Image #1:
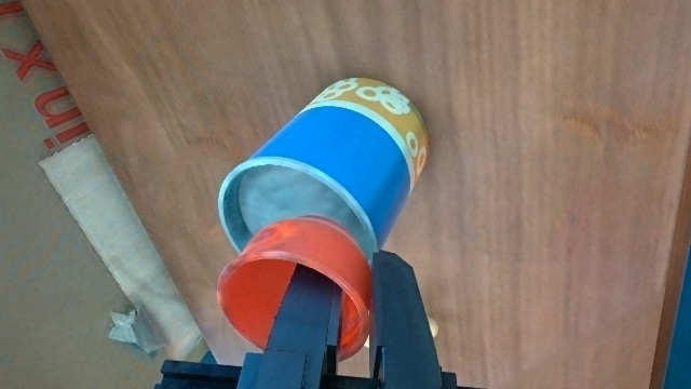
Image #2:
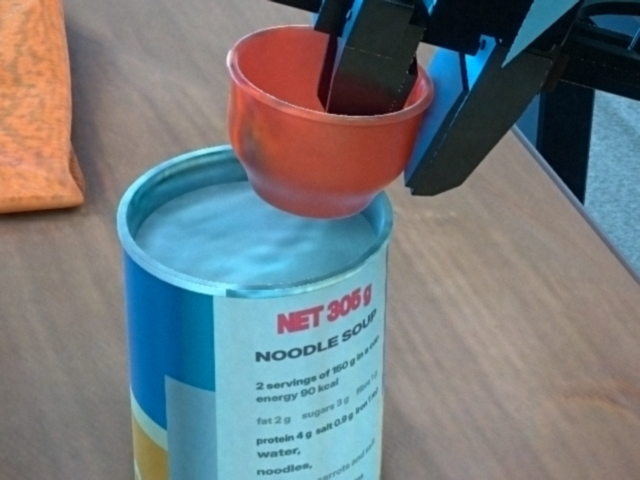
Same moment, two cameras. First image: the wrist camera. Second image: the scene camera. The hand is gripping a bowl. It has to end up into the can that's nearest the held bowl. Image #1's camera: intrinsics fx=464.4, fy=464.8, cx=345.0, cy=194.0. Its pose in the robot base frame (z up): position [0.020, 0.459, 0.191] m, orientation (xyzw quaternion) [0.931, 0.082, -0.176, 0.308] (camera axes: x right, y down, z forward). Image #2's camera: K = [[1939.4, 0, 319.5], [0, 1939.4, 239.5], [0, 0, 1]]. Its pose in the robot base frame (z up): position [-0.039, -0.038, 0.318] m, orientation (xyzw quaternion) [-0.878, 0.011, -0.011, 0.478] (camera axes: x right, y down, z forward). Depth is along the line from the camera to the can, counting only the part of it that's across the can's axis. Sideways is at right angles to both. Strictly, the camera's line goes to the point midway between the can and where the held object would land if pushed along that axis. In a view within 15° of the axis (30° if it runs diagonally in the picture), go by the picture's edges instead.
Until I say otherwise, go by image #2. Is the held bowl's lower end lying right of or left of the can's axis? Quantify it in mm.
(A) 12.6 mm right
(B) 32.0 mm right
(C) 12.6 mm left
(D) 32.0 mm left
A

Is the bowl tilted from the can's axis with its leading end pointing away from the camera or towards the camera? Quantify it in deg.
2° towards

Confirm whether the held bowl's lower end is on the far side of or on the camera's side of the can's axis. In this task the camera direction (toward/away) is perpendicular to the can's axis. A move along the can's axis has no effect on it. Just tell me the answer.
Far side

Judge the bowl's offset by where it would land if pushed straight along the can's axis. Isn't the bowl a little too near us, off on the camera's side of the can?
No
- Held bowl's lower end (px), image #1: (320, 245)
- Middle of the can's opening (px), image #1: (292, 236)
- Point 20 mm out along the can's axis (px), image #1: (264, 272)
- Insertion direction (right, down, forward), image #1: [0.38, -0.54, 0.75]
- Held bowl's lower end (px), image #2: (309, 192)
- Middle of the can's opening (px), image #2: (255, 211)
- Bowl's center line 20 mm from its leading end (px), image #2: (323, 116)
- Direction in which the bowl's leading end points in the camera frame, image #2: [-0.16, 0.85, 0.50]
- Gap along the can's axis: 3.2 mm
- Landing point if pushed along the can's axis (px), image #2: (309, 204)
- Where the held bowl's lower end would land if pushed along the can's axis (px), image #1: (324, 240)
